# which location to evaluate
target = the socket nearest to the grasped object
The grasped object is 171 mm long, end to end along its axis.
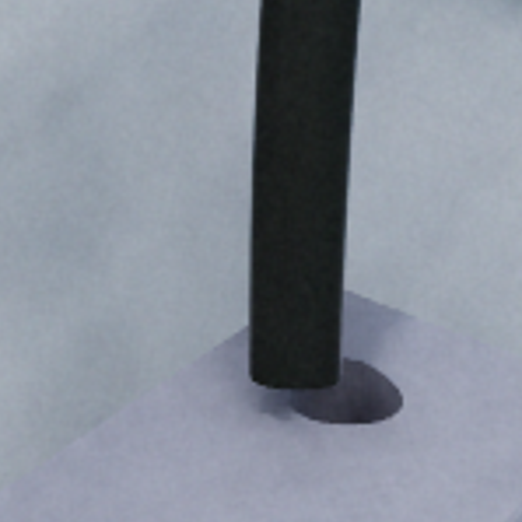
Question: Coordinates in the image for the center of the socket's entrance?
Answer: (345, 392)
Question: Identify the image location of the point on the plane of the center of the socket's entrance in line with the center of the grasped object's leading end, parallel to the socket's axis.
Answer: (294, 405)
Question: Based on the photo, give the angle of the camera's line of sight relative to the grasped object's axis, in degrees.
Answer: 65 degrees
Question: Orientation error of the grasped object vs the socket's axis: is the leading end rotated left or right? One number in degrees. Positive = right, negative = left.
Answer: 0
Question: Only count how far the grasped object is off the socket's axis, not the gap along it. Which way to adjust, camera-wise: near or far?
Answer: Far.
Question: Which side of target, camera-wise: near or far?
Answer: Near.
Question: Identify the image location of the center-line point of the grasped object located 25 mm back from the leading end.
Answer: (307, 51)
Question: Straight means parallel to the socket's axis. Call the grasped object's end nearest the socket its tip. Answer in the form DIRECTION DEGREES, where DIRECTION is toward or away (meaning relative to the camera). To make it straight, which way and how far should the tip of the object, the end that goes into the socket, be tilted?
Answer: away 10
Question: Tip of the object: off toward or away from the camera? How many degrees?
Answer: Toward, 10°
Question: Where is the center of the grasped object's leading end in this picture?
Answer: (294, 371)
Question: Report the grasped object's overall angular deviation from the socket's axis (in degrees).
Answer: 10 degrees
